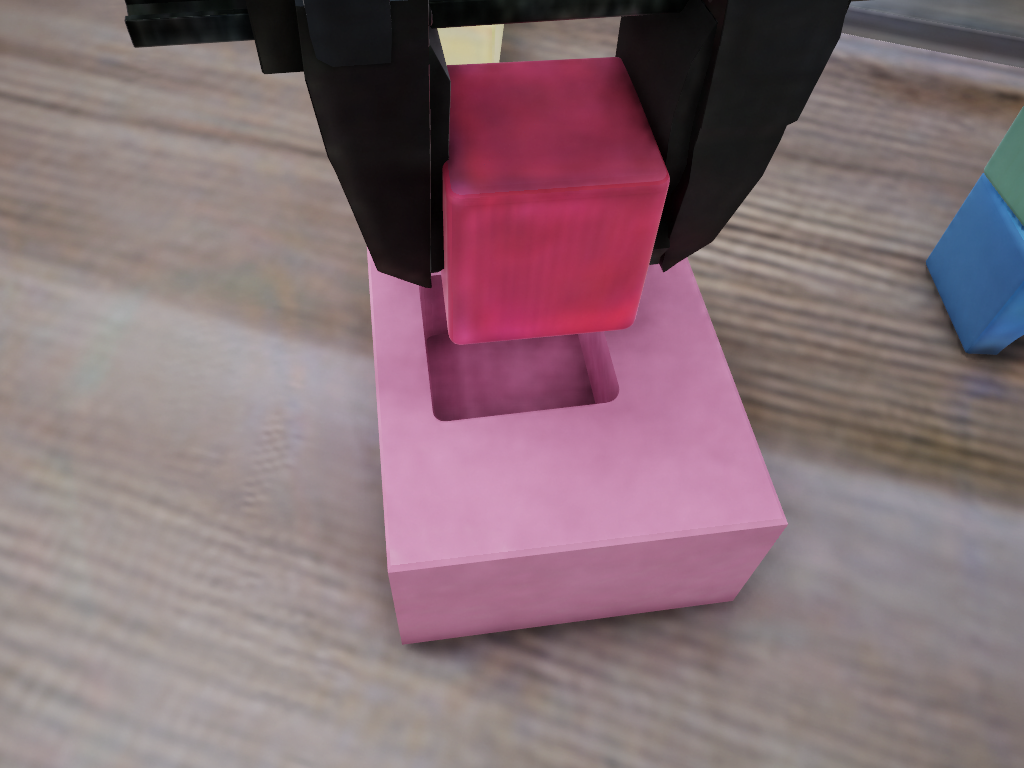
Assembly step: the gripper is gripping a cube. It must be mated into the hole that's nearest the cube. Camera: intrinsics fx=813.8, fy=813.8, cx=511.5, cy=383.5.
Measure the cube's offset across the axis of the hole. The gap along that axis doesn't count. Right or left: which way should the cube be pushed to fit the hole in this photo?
It should be pushed to the left.

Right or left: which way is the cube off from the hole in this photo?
It's off to the right.

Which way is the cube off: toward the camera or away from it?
Away from the camera, 3 mm.

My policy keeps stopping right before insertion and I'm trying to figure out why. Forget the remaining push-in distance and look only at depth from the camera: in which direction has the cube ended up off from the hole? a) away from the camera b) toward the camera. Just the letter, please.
a

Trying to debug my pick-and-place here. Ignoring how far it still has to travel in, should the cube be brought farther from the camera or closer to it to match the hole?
Closer
